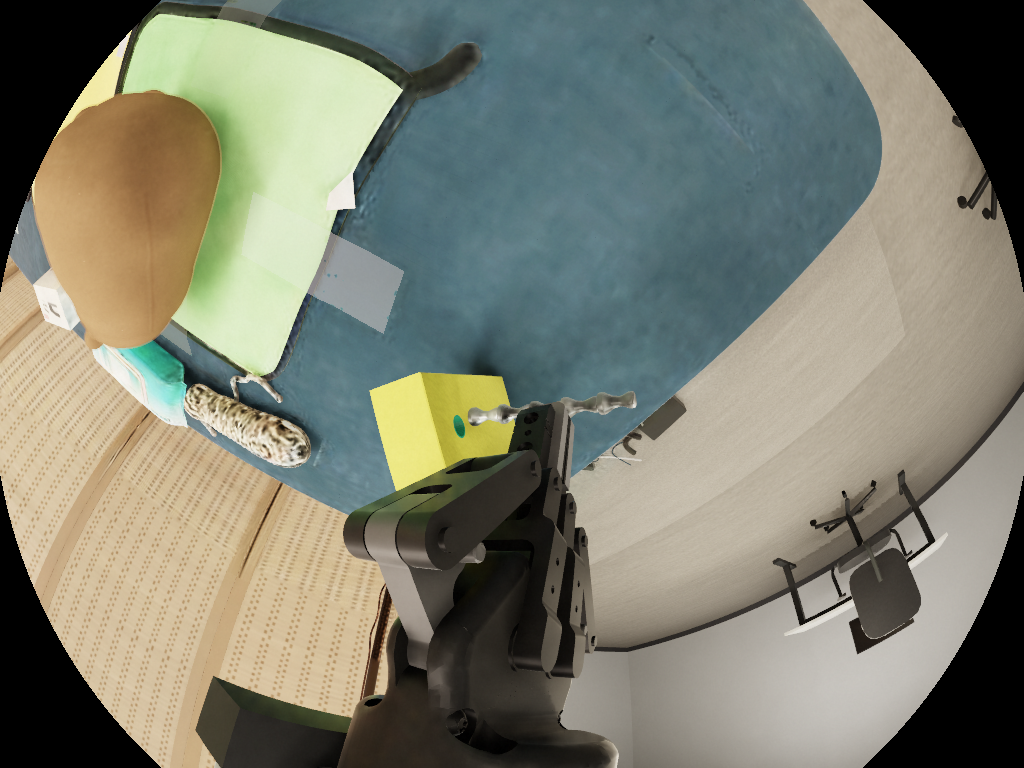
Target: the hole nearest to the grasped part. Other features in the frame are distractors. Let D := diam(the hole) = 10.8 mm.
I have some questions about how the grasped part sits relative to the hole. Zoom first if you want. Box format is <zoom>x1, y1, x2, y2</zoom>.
<zoom>420, 360, 520, 460</zoom>
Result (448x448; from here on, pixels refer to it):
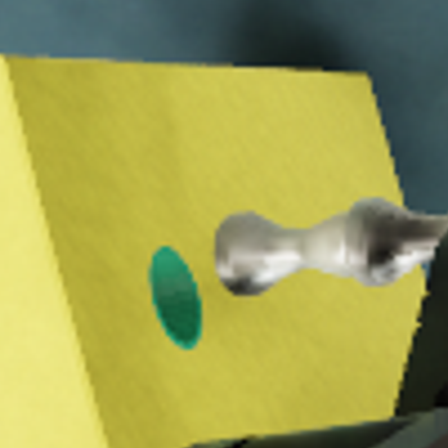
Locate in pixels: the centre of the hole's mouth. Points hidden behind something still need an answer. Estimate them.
(176, 298)
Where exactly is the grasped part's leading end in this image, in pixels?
(235, 255)
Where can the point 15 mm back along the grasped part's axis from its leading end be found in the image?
(345, 244)
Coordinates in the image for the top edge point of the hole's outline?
(164, 252)
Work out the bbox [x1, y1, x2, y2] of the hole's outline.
[153, 252, 199, 343]
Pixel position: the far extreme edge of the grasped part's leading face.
(259, 250)
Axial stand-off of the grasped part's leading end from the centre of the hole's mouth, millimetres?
7.4 mm
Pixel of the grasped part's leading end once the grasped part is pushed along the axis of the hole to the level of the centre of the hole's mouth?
(180, 270)
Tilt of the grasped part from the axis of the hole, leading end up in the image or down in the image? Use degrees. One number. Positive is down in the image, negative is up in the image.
-8
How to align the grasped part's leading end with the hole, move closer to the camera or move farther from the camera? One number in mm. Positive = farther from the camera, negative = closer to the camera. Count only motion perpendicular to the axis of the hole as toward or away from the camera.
-2.9
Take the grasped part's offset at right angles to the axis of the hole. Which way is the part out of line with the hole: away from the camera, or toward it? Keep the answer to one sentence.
It is out of line away from the camera.
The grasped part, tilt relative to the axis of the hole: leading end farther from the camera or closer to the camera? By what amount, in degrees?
12° farther
